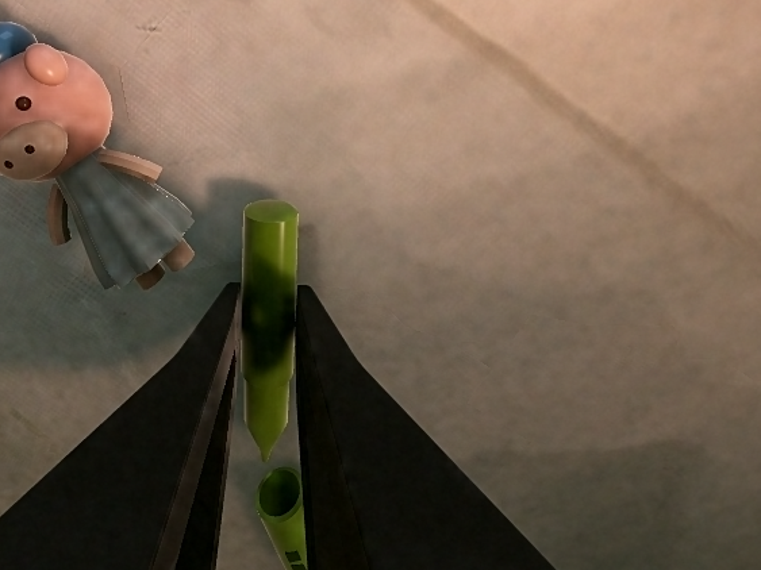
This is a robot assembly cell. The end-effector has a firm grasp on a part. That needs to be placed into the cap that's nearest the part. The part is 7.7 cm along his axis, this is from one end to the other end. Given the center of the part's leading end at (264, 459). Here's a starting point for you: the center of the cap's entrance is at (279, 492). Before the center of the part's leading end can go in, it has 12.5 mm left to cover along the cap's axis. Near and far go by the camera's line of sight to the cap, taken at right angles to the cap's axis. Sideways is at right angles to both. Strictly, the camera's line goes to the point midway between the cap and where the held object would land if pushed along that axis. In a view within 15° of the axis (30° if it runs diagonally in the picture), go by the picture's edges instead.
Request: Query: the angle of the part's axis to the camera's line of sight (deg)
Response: 39.0°

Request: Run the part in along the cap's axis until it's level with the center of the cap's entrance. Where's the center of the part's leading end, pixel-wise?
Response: (280, 492)

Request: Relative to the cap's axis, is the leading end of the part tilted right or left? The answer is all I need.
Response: Left

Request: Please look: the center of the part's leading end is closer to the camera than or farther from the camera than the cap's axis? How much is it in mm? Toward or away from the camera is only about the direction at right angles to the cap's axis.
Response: Closer, 0.2 mm

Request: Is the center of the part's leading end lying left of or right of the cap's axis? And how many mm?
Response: Right, 0.2 mm

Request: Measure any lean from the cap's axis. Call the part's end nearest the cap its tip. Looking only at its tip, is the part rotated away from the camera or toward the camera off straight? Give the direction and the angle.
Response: Away from the camera, 9.6°
